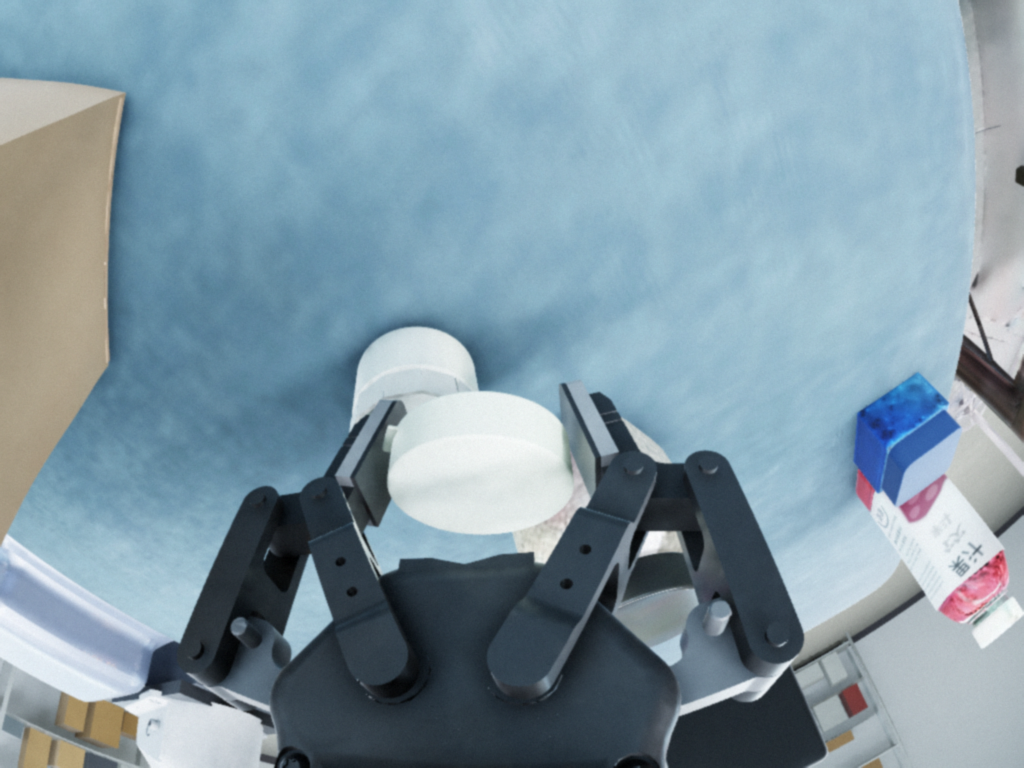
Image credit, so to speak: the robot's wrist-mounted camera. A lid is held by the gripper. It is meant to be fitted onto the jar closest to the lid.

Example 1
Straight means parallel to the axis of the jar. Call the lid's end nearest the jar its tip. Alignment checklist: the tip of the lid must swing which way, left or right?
left
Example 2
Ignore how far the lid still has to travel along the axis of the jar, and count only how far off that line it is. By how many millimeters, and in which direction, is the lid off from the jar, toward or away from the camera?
21.3 mm toward the camera
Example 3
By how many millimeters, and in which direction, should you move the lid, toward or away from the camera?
21.3 mm away from the camera
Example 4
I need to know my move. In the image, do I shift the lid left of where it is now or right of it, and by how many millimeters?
Left of it, 20.7 mm
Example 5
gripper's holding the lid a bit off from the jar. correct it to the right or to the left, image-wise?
to the left
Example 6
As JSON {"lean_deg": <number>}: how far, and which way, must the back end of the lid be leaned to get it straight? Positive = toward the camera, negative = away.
{"lean_deg": 9}
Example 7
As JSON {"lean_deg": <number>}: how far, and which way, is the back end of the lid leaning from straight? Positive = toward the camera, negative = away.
{"lean_deg": -9}
